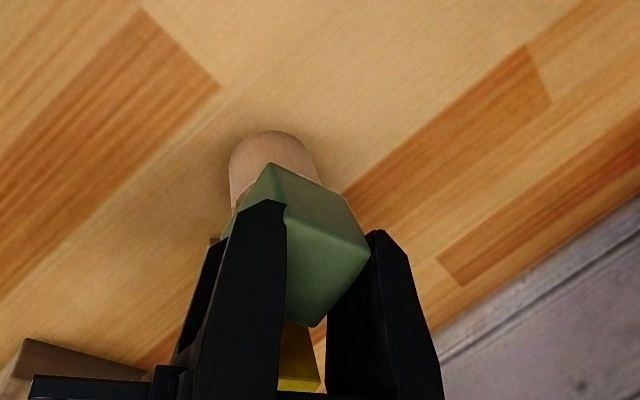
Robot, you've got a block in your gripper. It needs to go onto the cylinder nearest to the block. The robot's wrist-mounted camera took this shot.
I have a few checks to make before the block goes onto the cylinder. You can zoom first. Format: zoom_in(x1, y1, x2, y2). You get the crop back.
zoom_in(200, 110, 400, 310)
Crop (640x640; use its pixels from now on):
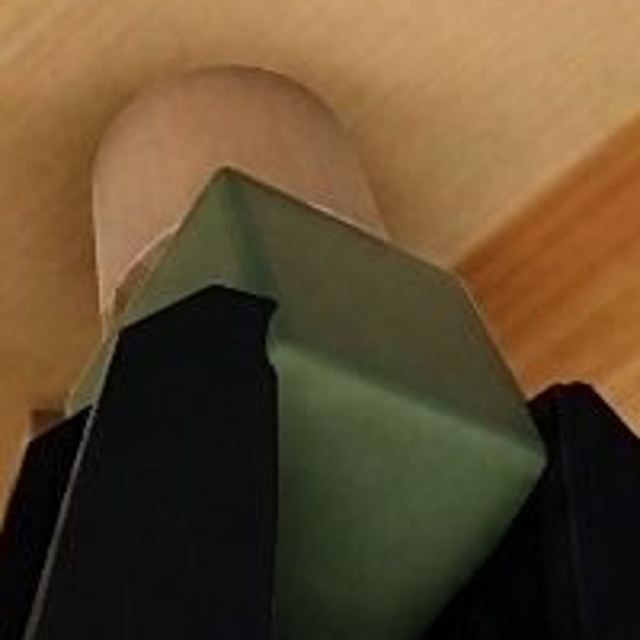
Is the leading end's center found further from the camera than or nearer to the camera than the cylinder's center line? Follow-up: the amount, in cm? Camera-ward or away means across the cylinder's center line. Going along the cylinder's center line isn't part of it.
0.03 cm nearer
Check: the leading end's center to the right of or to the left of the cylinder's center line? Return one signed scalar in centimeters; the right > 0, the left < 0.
0.03
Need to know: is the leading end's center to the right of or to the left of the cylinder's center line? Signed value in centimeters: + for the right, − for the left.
0.03
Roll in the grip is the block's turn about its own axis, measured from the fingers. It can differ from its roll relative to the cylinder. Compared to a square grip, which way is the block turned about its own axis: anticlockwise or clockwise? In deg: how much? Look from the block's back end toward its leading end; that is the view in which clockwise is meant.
10° clockwise
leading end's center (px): [265, 339]
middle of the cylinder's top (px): [260, 335]
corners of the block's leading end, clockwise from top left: [221, 155], [467, 276], [302, 494], [58, 404]
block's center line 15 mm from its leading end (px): [295, 442]
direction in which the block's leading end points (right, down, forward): [-0.24, -0.53, 0.81]
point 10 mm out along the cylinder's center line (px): [276, 401]
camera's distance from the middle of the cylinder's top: 12.9 cm
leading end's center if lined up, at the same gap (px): [262, 343]
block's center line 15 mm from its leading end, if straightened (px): [291, 444]
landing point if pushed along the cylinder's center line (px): [263, 332]
